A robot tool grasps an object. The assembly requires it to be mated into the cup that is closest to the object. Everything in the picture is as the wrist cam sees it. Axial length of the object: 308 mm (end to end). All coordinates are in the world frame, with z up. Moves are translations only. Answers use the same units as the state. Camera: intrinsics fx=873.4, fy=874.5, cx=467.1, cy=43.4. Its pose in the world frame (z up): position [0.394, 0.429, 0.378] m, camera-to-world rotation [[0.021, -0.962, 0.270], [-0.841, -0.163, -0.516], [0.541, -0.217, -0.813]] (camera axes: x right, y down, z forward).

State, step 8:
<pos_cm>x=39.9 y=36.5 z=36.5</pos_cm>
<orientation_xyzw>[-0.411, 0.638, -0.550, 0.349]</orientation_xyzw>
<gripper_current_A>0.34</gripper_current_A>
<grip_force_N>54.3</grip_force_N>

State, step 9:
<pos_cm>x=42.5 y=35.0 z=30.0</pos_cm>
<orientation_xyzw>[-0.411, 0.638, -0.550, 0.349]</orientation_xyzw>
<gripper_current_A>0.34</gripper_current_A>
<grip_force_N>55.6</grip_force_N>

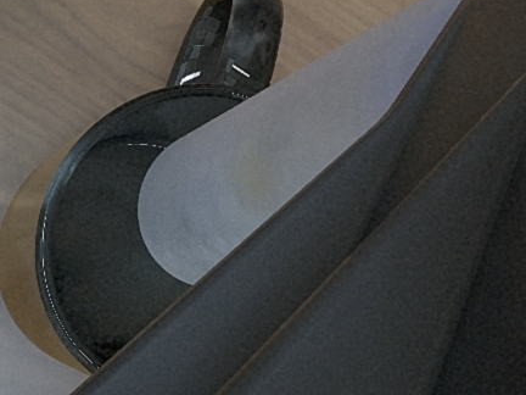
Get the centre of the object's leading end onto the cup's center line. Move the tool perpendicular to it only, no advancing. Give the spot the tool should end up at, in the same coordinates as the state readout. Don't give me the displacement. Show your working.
Now at x=42.5 y=35.0 z=30.0
Move by x=-0.8 y=0.0 z=0.0
x: 42.5 - 0.8 = 41.7
y: 35.0 + 0.0 = 35.0
z: 30.0 + 0.0 = 30.0
Final answer: x=41.7 y=35.0 z=30.0
